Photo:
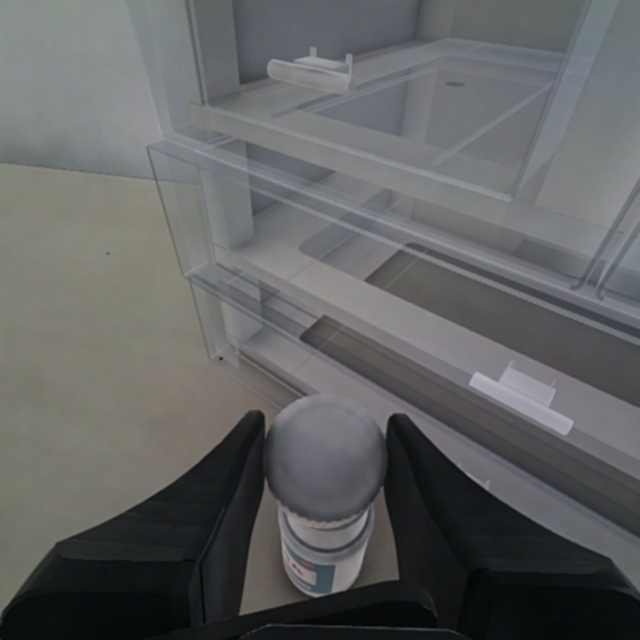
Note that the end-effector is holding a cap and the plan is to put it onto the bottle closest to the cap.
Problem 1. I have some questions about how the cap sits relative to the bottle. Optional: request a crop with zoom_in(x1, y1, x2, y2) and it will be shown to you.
zoom_in(190, 390, 440, 640)
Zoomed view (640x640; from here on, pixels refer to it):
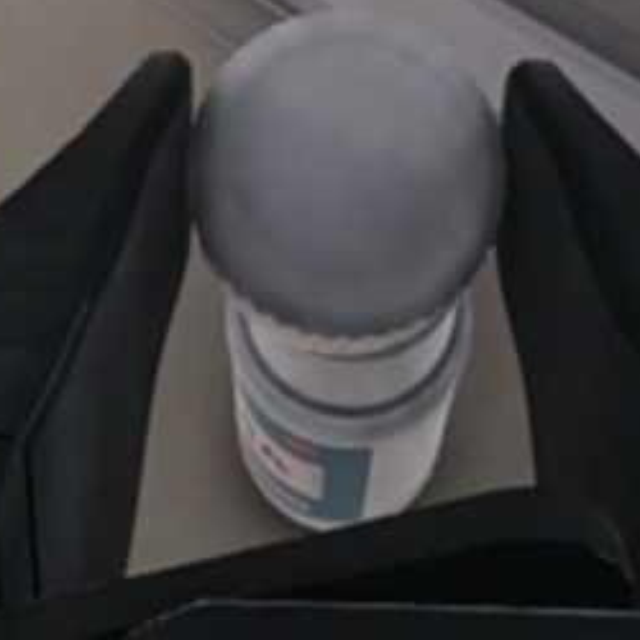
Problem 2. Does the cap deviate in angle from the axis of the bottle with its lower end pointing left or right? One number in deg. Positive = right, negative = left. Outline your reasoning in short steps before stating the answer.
Lower end at [339, 195]
10 mm back along its center line: [343, 176]
If it were straight, that would be at [342, 154]
The difference has a component of 3.0 px right
At about 8.53 px/mm, that's 3.0 / 8.53 = 0.4 mm
Its top leans asin(0.4 / 10) = 2° that way, so its lower end points left
Final answer: -2
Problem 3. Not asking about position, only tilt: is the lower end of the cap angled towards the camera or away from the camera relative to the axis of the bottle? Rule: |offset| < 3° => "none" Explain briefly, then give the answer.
If it were straight, the cap would be seen about 27° from end-on
It's seen about 12° from end-on
Its top leans 27 - 12 = 15° towards the camera, so its lower end points away from the camera
Final answer: away
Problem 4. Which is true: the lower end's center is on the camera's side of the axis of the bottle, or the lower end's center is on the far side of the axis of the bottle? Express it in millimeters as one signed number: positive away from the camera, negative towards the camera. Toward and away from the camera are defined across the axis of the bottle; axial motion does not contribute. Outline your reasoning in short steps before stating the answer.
Lower end at [339, 195], bottle at [354, 243]
Gap along the axis ≈ 17.0 mm
Pushed straight on, it lands at [335, 256]
Its miss has a component of 14.7 px towards the camera
Scale that way ≈ 7.19 px/mm
Offset = 14.7 / 7.19 = 2.0 mm
Final answer: -2.0
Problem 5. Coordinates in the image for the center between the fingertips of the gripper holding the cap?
[345, 121]
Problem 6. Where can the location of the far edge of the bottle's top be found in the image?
[361, 141]
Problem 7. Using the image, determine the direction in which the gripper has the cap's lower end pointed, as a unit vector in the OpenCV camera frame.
[-0.04, 0.53, 0.85]
